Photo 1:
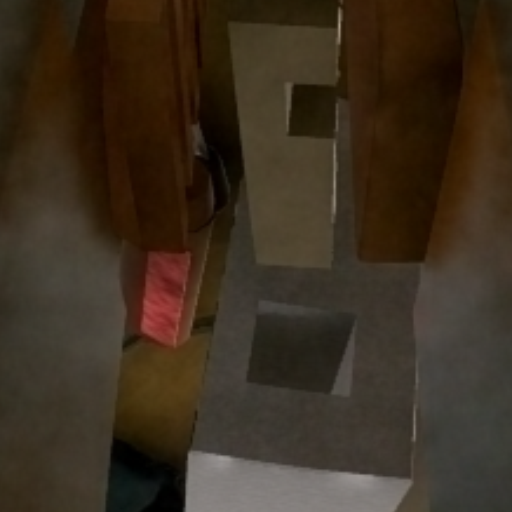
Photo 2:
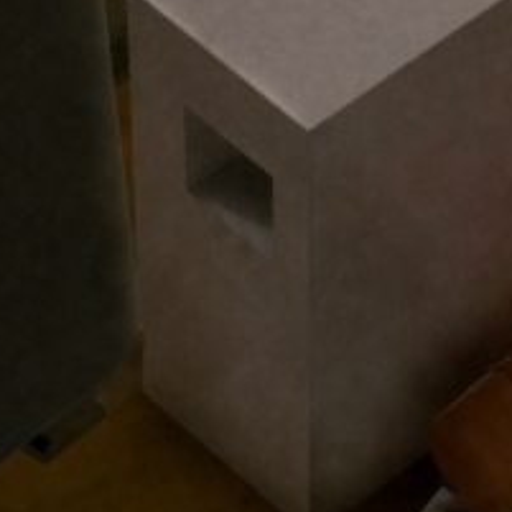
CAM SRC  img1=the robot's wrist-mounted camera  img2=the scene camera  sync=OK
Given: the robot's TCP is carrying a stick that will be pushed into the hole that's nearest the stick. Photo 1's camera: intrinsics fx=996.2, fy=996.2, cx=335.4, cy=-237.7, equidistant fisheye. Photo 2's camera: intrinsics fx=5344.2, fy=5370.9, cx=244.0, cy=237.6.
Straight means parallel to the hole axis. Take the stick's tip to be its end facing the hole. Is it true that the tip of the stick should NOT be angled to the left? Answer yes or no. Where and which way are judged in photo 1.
no
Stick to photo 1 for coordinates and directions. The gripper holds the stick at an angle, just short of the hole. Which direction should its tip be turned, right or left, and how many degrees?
Left, 5.2 degrees
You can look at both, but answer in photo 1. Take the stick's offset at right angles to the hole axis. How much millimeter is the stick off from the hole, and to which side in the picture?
4.1 mm to the left
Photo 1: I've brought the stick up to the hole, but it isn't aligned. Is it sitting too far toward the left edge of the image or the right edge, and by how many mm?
The left edge, 4.1 mm
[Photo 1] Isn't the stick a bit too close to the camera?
No
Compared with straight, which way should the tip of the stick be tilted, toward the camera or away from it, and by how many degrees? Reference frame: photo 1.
Toward the camera, 9.4°
